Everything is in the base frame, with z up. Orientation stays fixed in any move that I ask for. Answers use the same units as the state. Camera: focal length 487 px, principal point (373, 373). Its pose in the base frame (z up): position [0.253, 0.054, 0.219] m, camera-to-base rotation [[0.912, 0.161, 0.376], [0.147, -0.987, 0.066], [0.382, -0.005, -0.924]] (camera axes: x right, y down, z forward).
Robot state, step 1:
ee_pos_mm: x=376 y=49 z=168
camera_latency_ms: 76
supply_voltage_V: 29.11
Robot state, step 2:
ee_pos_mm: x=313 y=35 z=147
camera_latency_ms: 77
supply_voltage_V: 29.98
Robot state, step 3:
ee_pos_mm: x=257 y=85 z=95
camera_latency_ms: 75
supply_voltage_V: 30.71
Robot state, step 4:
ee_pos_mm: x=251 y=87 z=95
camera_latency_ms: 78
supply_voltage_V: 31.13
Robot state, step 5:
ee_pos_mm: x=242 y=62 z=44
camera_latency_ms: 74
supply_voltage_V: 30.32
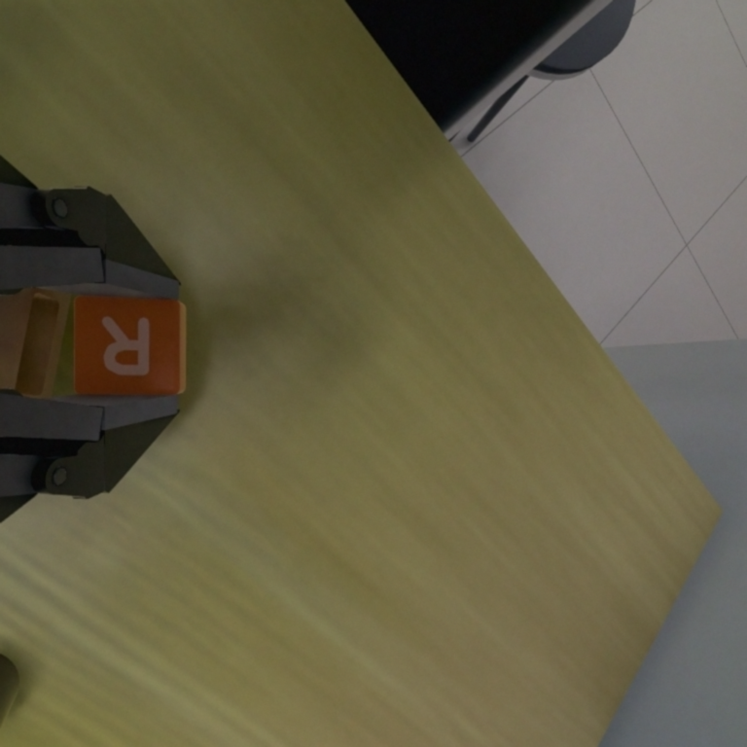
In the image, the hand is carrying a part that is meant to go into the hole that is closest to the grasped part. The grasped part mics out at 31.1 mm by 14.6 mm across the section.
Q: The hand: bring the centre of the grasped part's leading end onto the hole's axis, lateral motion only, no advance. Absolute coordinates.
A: x=242 y=60 z=43
